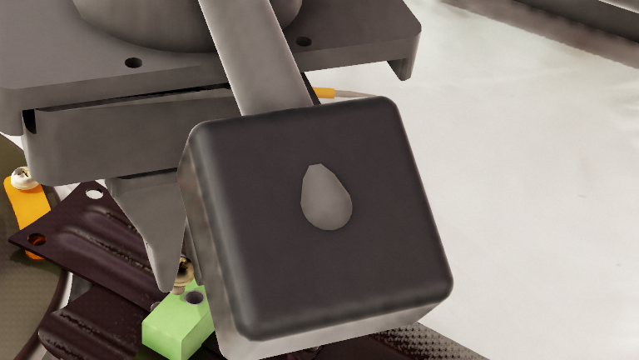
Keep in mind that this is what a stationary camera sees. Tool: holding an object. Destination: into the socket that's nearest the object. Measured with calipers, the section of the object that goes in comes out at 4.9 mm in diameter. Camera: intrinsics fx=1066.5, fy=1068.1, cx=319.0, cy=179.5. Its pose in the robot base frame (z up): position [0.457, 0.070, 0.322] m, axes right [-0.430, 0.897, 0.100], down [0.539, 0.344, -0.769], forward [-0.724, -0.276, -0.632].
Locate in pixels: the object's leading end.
(176, 289)
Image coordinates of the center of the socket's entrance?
(194, 297)
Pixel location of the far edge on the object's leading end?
(177, 283)
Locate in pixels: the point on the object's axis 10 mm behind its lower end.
(178, 270)
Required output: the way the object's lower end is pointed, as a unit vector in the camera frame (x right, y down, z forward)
[-0.16, 0.66, 0.74]
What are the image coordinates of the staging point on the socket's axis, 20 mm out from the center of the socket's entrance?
(196, 251)
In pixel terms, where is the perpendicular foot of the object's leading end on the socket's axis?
(194, 291)
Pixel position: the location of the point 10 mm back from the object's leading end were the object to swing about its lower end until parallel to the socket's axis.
(177, 266)
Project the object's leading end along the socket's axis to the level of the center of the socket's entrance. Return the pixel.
(176, 296)
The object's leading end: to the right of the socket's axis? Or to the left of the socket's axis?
left
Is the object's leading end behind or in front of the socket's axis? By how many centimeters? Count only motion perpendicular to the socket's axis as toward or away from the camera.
behind, 0.05 cm
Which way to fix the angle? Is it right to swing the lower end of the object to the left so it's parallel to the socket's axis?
no
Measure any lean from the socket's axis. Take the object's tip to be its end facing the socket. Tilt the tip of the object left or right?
Right
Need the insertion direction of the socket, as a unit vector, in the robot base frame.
[0.00, 0.00, -1.00]
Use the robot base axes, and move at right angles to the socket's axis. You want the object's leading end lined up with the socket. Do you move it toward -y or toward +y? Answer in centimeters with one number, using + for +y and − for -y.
0.51
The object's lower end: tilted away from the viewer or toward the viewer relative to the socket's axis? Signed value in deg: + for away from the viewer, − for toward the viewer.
9
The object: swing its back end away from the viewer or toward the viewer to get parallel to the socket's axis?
away
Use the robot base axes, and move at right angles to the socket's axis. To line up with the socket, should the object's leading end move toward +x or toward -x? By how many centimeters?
-x, 0.24 cm
